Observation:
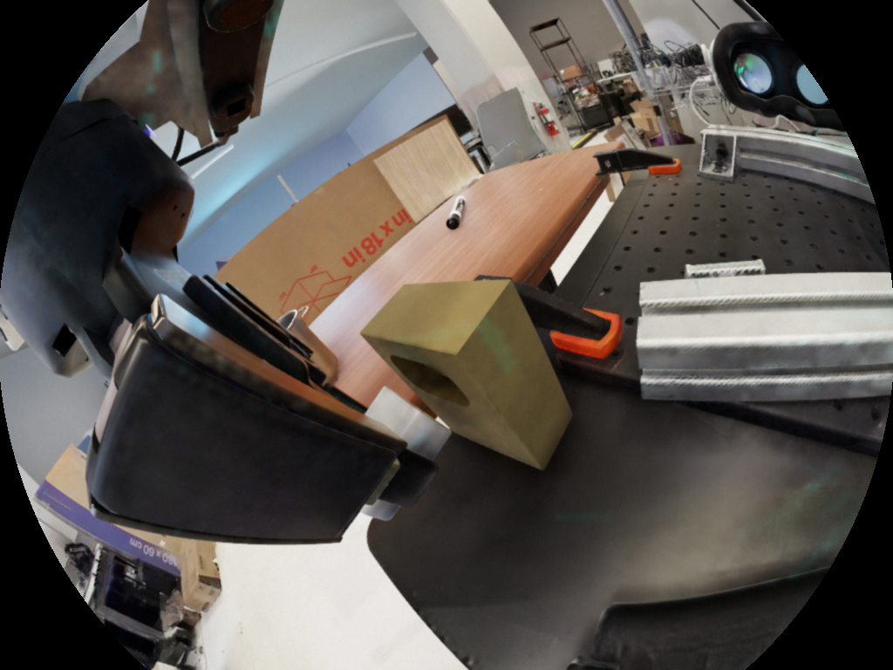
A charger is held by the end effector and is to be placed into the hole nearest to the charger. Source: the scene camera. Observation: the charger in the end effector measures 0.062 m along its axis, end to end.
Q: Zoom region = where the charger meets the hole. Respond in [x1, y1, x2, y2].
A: [360, 290, 540, 470]
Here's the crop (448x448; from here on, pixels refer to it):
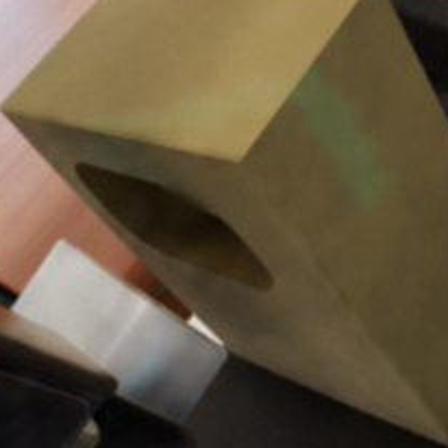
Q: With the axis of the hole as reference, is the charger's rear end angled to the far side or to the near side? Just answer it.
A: Far side
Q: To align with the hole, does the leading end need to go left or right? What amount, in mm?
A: Left, 3.2 mm
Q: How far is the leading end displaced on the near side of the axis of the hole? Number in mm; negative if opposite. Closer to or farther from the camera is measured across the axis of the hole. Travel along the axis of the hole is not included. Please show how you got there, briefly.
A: Leading end at (141, 292), hole at (168, 225)
Gap along the axis ≈ 11.3 mm
Pushed straight in, it lands at (178, 242)
Its miss has a component of 7.3 px to the far side
Scale that way ≈ 1.44 px/mm
Offset = 7.3 / 1.44 = 5.1 mm
Answer: -5.1
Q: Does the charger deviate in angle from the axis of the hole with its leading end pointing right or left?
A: Left
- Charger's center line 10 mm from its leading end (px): (109, 339)
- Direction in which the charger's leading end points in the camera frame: [0.55, -0.80, 0.23]
